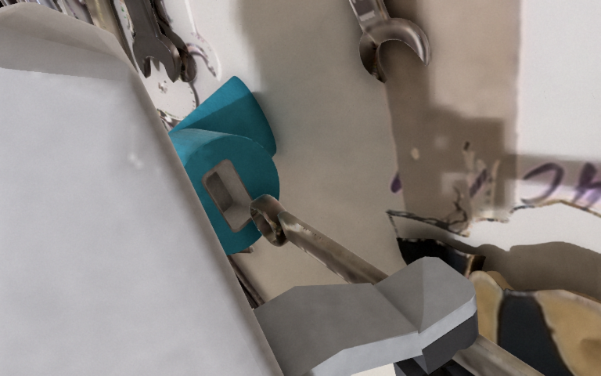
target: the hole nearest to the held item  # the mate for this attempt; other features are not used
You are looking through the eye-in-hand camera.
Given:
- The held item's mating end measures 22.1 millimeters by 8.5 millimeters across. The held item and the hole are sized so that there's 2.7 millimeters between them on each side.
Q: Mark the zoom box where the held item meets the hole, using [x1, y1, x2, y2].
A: [150, 60, 400, 310]
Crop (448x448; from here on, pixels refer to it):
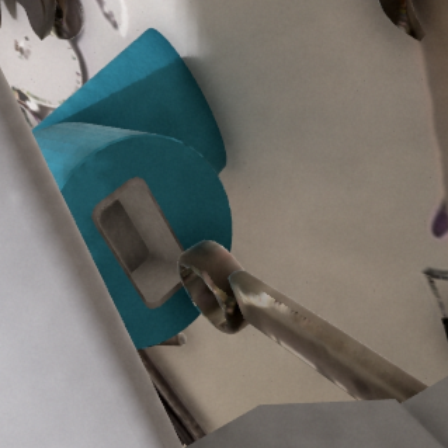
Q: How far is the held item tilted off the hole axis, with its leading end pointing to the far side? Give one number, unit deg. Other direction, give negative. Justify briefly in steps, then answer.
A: Leading end at (193, 272)
50 mm back along its center line: (325, 356)
If it were straight, that would be at (339, 326)
The difference has a component of 1.4 px to the near side
At about 3.58 px/mm, that's 1.4 / 3.58 = 0.4 mm
Its back end leans asin(0.4 / 50) = 0° that way
Final answer: 0
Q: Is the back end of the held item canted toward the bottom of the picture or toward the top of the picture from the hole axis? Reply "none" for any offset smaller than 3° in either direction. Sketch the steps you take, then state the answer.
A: Leading end at (193, 272)
50 mm back along its center line: (325, 356)
If it were straight, that would be at (339, 326)
The difference has a component of 32.7 px toward the bottom of the picture
At about 5.25 px/mm, that's 32.7 / 5.25 = 6.2 mm
Its back end leans asin(6.2 / 50) = 7° that way, so its leading end points toward the top of the picture
Final answer: down
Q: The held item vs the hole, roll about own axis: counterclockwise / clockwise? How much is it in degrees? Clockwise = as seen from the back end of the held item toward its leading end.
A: 4° clockwise
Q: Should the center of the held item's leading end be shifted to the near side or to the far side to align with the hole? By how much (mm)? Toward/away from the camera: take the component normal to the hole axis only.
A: 13.8 mm to the near side
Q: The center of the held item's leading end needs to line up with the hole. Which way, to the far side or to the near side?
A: near side
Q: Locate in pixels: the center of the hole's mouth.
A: (145, 244)
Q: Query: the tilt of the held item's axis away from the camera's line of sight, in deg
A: 37
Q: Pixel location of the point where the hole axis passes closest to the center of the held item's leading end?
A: (150, 246)
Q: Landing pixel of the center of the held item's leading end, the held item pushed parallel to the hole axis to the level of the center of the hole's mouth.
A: (188, 270)
